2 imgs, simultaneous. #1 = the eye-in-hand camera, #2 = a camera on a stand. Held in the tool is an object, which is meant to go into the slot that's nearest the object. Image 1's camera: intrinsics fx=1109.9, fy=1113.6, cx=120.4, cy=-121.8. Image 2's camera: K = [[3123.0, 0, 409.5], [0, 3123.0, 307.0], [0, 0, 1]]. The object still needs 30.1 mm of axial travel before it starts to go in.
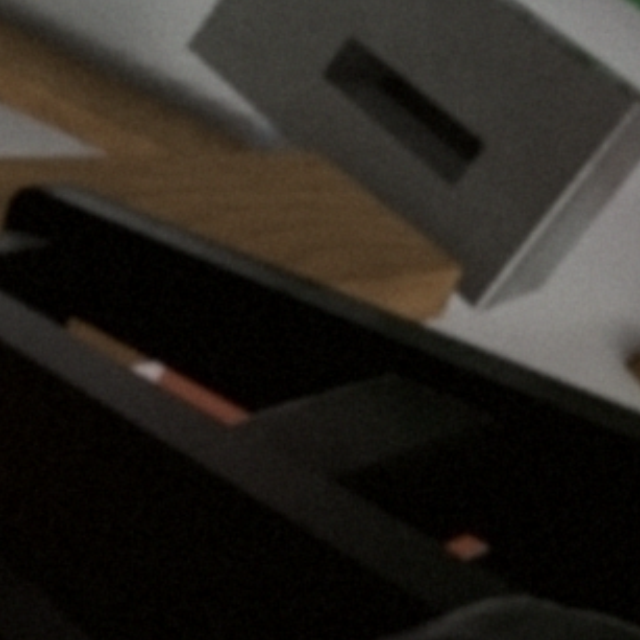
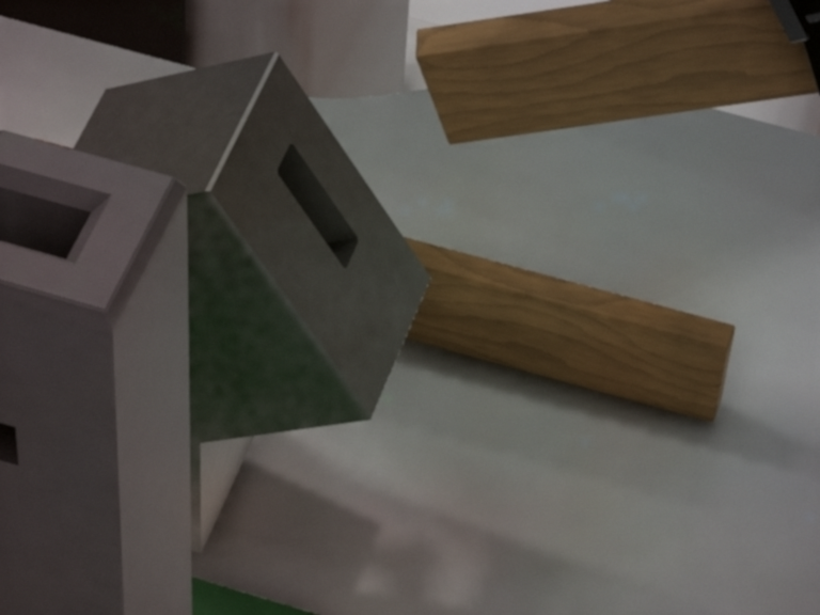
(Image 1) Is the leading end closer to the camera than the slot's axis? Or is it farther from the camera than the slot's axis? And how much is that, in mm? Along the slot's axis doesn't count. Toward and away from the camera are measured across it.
Closer, 6.6 mm
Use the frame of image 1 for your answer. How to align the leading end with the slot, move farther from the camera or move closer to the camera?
Farther
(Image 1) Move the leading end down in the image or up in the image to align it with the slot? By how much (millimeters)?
Up, 15.4 mm
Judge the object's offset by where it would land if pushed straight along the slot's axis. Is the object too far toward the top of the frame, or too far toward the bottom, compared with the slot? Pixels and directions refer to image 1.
Too far toward the bottom
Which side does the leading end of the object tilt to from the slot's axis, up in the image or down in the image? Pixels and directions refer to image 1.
Up
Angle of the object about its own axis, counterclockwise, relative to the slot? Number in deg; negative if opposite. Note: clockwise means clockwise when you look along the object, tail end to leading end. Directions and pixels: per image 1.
10
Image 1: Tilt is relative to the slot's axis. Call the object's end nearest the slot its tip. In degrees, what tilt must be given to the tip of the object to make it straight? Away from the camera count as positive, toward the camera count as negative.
+21°
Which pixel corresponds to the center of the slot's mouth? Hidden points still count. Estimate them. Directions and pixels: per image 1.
[399, 108]
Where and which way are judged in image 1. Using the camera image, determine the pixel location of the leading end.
[375, 231]
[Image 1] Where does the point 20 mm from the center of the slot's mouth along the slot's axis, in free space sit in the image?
[350, 100]
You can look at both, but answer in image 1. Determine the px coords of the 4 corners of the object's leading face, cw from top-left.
[316, 150], [466, 266], [443, 323], [297, 200]
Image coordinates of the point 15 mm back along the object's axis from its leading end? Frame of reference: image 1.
[283, 238]
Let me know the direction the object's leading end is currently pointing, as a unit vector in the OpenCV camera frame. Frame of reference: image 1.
[0.79, 0.14, 0.59]
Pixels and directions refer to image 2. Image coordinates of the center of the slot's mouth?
[318, 206]
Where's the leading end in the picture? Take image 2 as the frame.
[432, 87]
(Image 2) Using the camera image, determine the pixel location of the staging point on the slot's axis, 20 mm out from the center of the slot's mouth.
[411, 189]
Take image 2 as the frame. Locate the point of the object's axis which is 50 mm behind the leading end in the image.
[720, 46]
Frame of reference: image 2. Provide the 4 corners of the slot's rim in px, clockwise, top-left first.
[291, 141], [359, 239], [345, 270], [276, 171]
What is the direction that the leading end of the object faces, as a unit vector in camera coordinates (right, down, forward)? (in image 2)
[-0.97, 0.13, 0.22]
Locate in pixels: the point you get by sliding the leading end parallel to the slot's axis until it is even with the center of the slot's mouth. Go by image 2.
[291, 116]
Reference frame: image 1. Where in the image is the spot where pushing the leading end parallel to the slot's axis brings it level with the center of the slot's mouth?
[449, 222]
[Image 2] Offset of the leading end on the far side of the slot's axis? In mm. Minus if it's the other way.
-2.7
